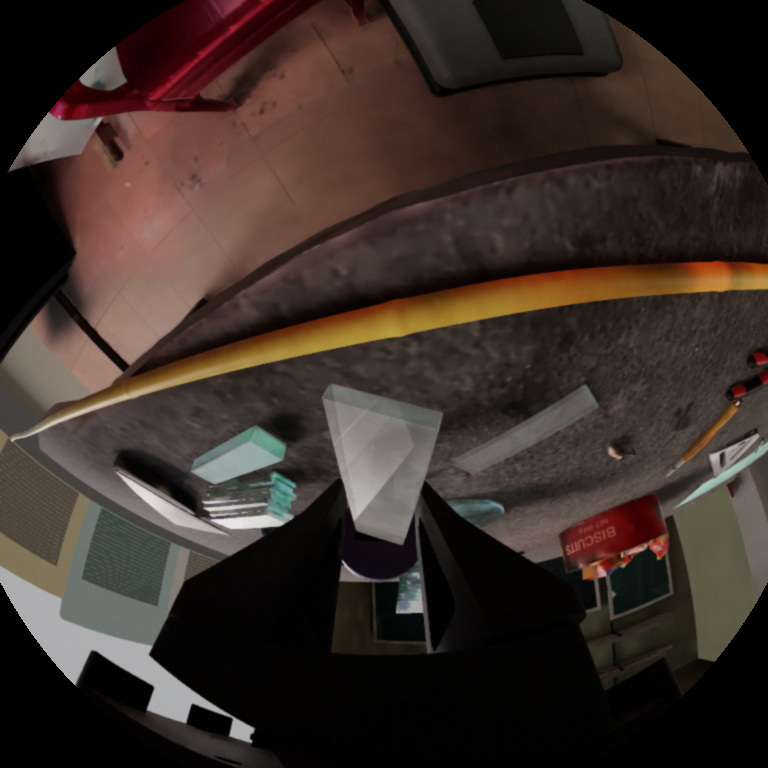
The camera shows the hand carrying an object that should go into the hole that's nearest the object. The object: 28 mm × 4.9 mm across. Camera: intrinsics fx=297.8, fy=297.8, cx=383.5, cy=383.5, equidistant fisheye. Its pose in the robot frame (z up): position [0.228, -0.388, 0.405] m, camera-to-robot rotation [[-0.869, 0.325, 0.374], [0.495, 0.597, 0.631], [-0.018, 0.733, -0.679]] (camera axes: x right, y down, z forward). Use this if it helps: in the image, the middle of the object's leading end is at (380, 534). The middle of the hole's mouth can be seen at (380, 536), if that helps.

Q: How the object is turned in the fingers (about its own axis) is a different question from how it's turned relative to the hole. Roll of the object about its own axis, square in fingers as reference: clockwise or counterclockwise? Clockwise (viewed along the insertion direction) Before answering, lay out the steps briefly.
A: Across its leading end, its midline runs from (357, 527) to (404, 541)
Square in the fingers, that would run from (355, 534) to (405, 534)
So it's rolled about 18° clockwise
Answer: clockwise
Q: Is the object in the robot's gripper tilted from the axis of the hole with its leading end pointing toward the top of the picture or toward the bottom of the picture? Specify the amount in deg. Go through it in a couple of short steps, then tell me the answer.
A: Leading end at (380, 534)
50 mm back along its center line: (380, 506)
If it were straight, that would be at (387, 507)
The difference has a component of 0.3 px toward the top of the picture
At about 2.2 px/mm, that's 0.3 / 2.2 = 0.1 mm
Its tail end leans asin(0.1 / 50) = 0° that way
Answer: 0°
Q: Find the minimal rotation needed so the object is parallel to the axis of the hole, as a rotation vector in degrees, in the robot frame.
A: [0, 0, -3]
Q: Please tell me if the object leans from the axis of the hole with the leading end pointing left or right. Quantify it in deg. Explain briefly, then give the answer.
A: Leading end at (380, 534)
50 mm back along its center line: (380, 506)
If it were straight, that would be at (387, 507)
The difference has a component of 7.1 px left
At about 2.39 px/mm, that's 7.1 / 2.39 = 3.0 mm
Its tail end leans asin(3.0 / 50) = 3° that way, so its leading end points right
Answer: right, 3°
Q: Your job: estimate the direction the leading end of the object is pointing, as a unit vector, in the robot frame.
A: [0.50, 0.86, 0.00]
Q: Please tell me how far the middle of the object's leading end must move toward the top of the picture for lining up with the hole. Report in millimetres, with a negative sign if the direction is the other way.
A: -0.2
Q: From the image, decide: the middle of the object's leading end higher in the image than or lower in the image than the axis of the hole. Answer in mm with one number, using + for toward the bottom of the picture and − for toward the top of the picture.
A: -0.2
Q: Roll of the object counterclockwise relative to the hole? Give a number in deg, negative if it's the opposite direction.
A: -17
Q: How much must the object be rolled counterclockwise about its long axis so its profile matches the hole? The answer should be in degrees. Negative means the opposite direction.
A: 17
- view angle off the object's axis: 14°
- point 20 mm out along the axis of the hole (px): (382, 527)
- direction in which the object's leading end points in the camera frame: [-0.01, 0.68, 0.73]
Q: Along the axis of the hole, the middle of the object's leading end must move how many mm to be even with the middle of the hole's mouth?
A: Hard to tell from nearly end-on: about 0 to 9 mm. A look from the side would settle it.
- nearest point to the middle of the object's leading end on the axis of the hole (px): (380, 535)
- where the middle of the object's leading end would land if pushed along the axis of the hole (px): (380, 535)
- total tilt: 3°
